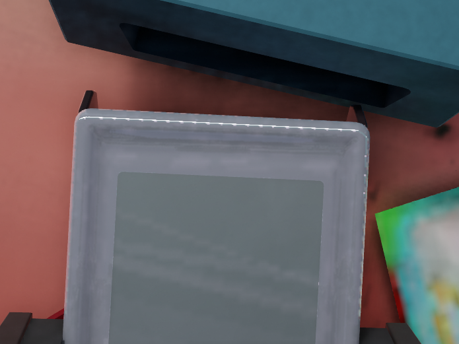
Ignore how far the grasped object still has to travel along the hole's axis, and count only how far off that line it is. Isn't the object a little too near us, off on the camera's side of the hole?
No
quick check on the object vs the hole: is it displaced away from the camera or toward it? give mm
away from the camera, 1.7 mm
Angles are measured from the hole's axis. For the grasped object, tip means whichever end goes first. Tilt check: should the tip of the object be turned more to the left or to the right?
right
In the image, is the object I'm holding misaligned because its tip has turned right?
No
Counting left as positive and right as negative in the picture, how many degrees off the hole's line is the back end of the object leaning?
-10°
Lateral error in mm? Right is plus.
-6.2 mm
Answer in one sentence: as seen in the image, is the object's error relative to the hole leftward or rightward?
Its error is leftward.
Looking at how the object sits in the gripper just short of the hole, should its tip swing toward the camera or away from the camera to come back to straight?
Its tip should swing 17° away from the camera.
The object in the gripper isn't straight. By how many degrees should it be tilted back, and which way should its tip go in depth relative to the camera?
17°, tip away from the camera
